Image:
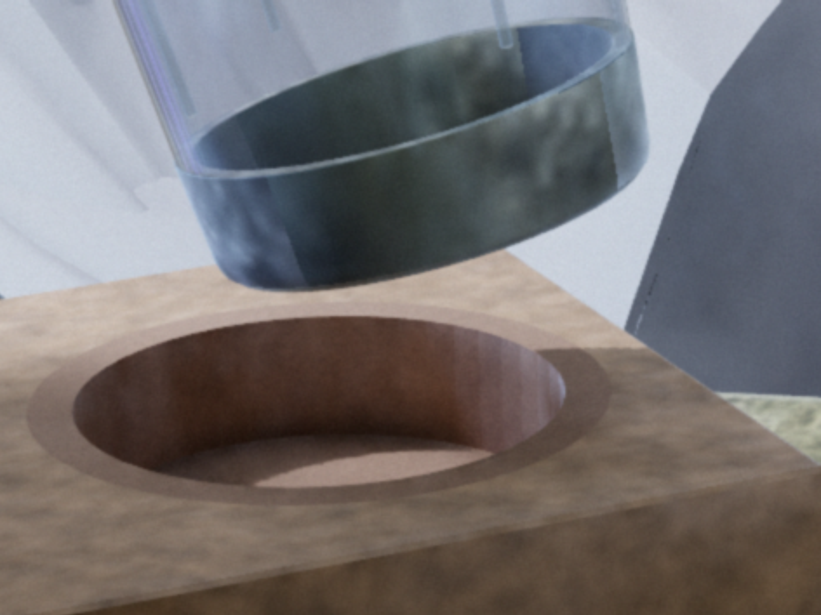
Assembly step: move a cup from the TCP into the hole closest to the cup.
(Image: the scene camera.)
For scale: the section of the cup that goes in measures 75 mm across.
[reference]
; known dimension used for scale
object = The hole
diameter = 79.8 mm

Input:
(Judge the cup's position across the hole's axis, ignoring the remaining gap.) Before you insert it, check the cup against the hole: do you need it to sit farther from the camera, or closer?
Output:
Farther
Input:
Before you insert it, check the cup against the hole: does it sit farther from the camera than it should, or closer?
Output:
Closer
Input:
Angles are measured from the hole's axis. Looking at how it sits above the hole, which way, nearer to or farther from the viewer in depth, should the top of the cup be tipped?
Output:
Toward the viewer
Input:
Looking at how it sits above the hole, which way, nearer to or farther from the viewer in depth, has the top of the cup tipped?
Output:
Away from the viewer
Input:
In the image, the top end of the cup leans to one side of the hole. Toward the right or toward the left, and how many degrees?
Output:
Toward the left, 13°
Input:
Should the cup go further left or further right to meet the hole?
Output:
left
